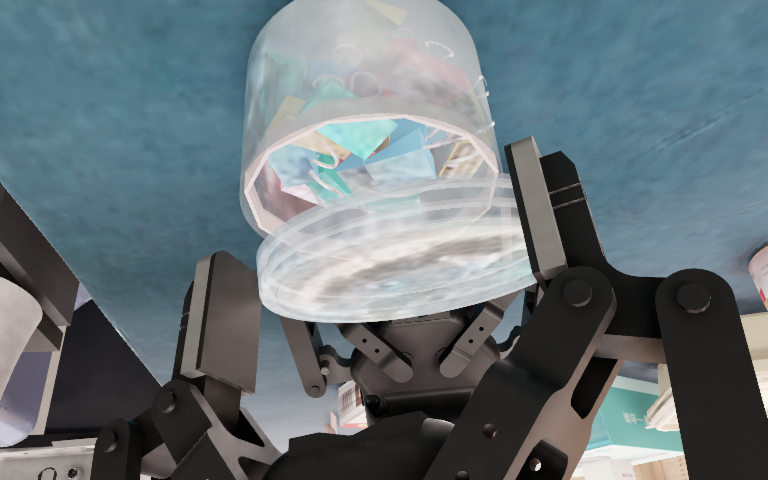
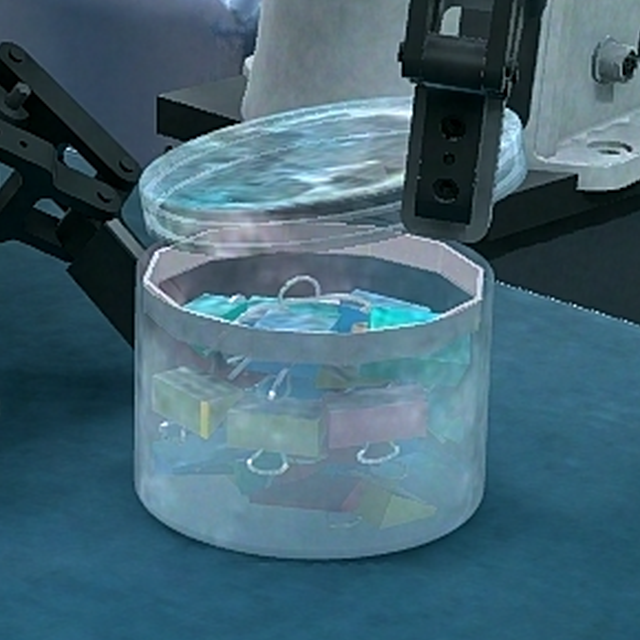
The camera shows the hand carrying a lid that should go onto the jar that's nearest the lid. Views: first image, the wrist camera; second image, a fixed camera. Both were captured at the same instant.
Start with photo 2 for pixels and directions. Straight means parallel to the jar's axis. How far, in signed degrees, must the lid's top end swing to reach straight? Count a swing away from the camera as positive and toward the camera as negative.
-2°
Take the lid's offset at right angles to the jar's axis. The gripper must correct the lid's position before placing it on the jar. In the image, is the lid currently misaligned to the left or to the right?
To the right
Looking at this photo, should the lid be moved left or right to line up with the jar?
It should be moved left.
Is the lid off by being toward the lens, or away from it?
Toward the lens, 18 mm.
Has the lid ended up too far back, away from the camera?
No
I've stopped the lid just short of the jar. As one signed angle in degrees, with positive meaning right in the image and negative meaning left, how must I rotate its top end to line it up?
11°
